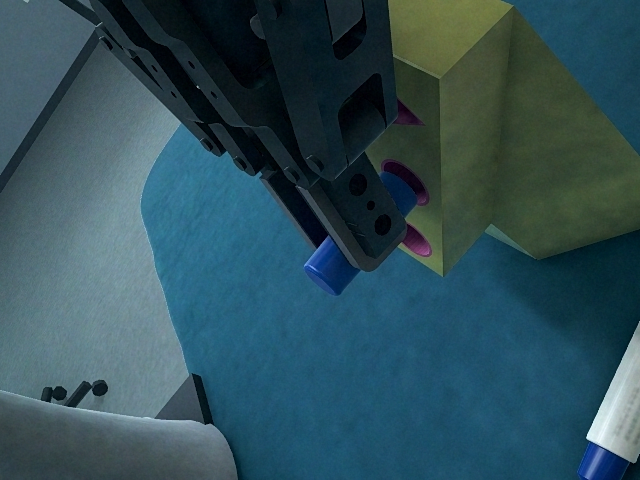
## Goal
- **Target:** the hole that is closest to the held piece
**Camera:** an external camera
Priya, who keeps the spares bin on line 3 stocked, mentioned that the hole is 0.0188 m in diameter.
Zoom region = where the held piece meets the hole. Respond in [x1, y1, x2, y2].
[280, 70, 480, 270]
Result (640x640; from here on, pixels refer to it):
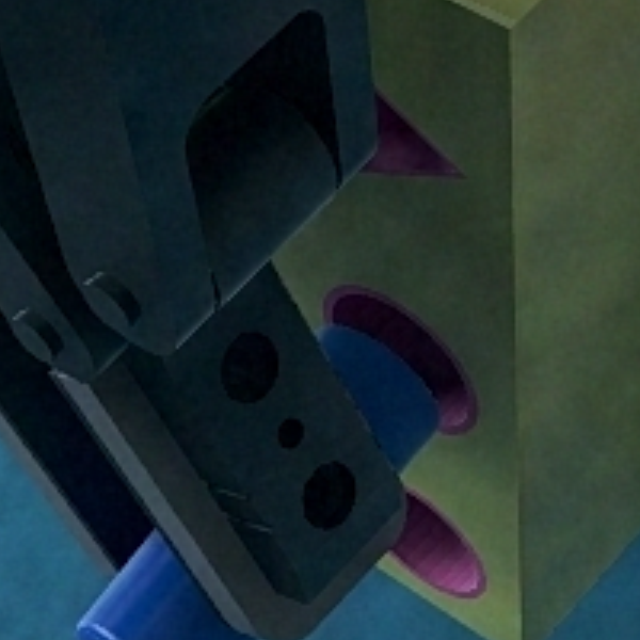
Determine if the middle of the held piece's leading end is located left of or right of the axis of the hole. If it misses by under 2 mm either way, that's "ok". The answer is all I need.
ok
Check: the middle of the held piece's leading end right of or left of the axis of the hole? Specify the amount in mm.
left, 0.4 mm
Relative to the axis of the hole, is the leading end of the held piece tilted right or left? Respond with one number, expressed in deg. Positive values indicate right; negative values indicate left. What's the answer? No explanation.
-4
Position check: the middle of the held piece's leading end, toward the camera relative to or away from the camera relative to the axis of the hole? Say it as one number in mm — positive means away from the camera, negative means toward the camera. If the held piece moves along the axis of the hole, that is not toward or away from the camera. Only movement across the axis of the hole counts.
-0.2
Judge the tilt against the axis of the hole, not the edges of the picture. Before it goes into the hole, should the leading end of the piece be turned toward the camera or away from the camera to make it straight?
away
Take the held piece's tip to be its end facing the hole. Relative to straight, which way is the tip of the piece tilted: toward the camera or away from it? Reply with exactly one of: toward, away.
toward
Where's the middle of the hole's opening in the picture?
(399, 361)
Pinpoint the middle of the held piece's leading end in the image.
(377, 378)
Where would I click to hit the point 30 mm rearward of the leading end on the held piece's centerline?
(205, 587)
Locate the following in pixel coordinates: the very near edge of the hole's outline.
(427, 332)
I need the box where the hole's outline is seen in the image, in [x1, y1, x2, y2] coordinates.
[331, 294, 468, 426]
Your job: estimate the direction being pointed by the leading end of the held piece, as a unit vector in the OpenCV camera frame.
[0.63, -0.74, 0.24]
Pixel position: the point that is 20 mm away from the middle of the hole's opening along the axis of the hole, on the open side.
(279, 486)
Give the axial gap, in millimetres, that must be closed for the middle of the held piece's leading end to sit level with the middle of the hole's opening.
3.3 mm
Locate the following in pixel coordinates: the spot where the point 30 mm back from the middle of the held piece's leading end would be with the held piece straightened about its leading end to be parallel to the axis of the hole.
(193, 570)
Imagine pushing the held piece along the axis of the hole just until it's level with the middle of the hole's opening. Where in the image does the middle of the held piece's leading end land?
(397, 358)
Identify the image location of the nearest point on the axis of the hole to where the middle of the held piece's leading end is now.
(379, 381)
